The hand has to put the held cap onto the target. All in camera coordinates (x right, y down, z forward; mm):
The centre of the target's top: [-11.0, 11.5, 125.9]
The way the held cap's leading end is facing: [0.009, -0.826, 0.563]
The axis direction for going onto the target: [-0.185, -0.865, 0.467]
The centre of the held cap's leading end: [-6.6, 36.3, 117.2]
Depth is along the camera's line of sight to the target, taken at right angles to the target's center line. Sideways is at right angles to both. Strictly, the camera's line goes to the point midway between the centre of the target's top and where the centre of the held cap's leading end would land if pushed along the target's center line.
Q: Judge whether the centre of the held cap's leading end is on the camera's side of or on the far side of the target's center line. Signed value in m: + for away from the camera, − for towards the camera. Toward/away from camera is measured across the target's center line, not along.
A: 0.004
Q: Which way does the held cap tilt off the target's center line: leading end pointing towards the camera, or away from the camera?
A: away
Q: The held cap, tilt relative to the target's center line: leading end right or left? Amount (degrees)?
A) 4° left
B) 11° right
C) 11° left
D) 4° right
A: B
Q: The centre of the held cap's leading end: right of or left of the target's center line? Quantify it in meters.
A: 0.000 m
